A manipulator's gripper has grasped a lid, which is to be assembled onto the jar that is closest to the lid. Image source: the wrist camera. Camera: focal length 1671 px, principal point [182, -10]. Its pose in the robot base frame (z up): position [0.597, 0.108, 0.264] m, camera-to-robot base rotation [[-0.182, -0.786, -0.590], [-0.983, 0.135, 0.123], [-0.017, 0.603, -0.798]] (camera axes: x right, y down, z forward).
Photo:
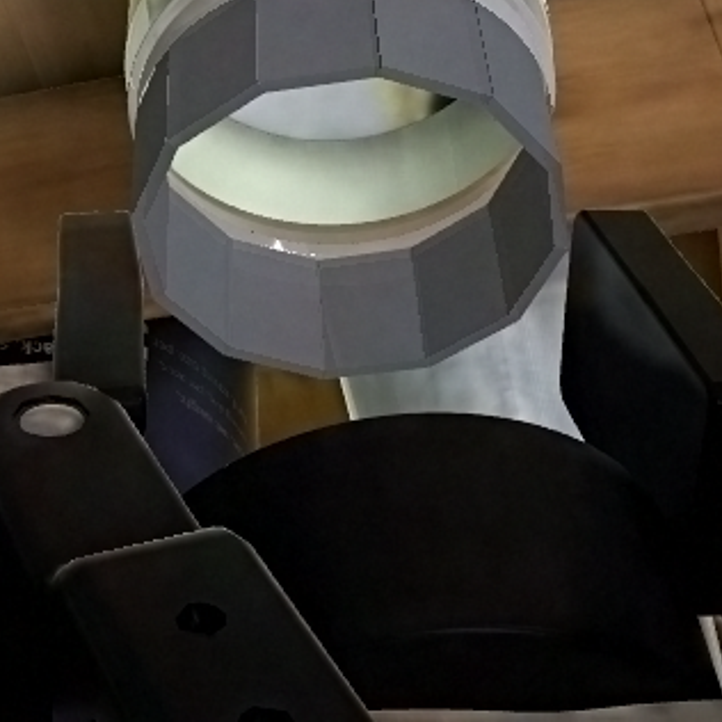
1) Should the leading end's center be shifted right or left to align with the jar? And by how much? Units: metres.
left, 0.0008 m
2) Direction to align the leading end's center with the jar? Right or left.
left
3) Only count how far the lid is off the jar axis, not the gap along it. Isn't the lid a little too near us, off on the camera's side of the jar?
No
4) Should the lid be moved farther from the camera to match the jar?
No
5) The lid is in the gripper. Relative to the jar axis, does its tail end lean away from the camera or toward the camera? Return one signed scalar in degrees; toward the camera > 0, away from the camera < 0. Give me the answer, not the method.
+1
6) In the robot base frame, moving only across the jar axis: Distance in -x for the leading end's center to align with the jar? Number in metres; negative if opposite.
-0.0126
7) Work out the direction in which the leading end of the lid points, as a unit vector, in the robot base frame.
[-0.01, 0.08, -1.00]
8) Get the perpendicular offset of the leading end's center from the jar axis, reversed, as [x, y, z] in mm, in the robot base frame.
[12.6, 0.0, 0.0]
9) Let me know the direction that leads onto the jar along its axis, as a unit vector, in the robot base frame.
[0.00, 0.00, -1.00]
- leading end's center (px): [392, 597]
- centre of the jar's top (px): [351, 234]
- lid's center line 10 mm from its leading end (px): [412, 703]
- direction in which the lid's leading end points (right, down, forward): [-0.06, -0.58, 0.81]
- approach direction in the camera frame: [0.02, -0.60, 0.80]
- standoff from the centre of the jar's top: 0.0317 m
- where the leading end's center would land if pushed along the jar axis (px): [367, 321]
